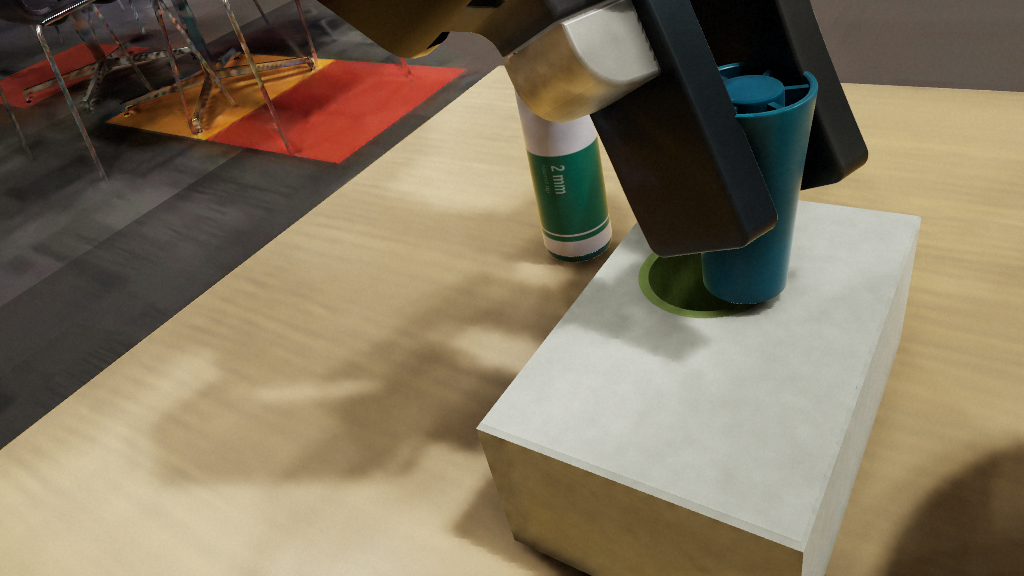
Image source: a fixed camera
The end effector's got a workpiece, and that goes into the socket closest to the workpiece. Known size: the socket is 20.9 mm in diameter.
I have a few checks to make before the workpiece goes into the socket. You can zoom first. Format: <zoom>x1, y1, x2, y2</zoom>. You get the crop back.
<zoom>590, 0, 980, 390</zoom>
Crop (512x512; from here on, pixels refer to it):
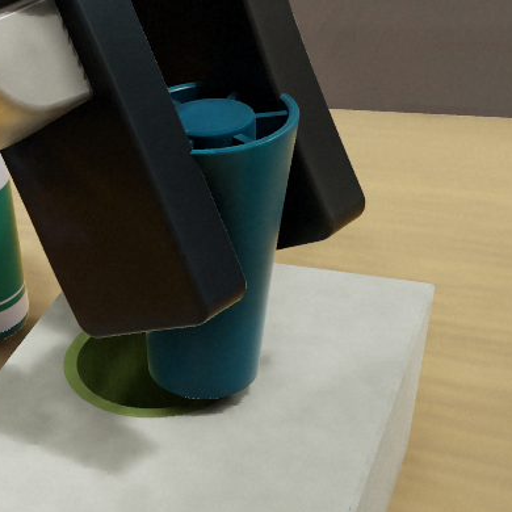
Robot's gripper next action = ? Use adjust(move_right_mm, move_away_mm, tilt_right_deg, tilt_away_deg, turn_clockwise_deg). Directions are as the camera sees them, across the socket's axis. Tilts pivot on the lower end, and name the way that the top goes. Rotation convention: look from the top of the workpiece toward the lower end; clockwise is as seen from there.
adjust(-6.4, 5.1, -1, 0, 0)
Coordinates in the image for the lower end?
[202, 366]
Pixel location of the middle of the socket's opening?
[152, 359]
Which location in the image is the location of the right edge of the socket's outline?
[232, 356]
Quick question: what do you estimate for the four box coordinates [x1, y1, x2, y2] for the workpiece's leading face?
[148, 335, 259, 401]
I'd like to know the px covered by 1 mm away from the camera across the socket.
4.5
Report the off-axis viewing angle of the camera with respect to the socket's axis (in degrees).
52°
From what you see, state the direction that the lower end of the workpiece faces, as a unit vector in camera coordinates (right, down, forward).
[0.18, 0.77, 0.61]
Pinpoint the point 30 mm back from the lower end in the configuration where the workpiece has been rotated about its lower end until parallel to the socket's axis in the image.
[201, 158]
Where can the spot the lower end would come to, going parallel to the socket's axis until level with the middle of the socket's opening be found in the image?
[202, 381]
